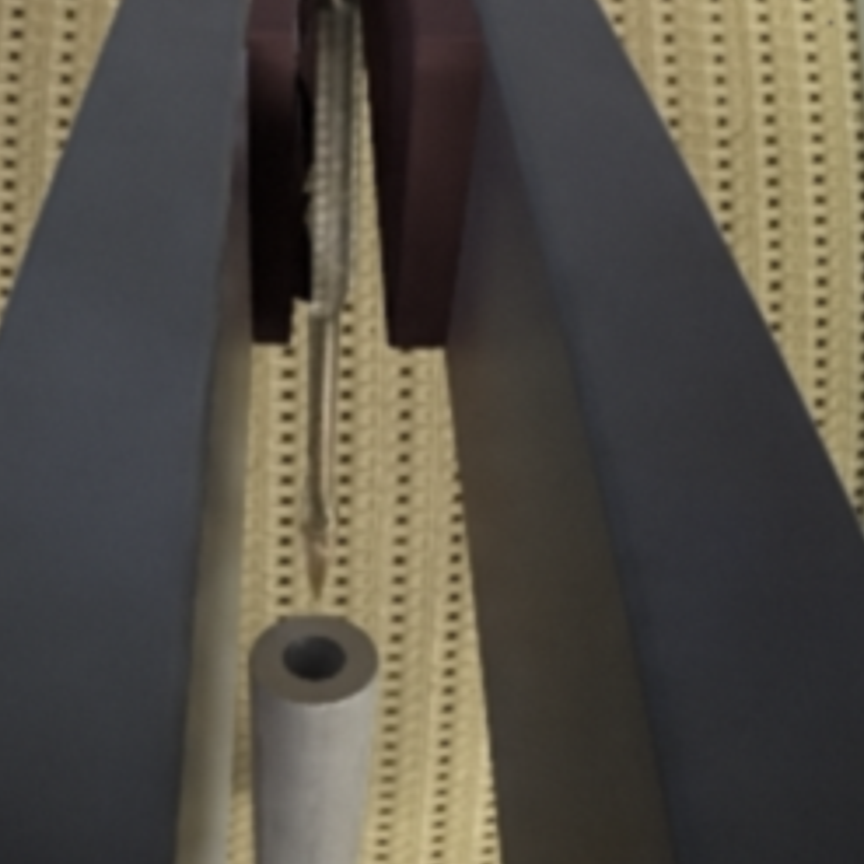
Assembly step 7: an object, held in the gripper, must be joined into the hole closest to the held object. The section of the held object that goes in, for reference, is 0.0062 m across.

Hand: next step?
Tilt the object's tail end 9 degrees to the near side, pivoting on its leading end. Shift the object 8.2 mm to the far side. Then guide it straight in.
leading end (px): (316,600)
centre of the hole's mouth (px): (314,658)
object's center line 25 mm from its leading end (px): (321,407)
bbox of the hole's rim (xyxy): [282, 635, 346, 681]
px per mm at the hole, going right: 8.0
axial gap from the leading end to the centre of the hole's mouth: 20.3 mm
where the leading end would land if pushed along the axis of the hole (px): (312,706)
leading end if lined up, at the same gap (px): (318,550)
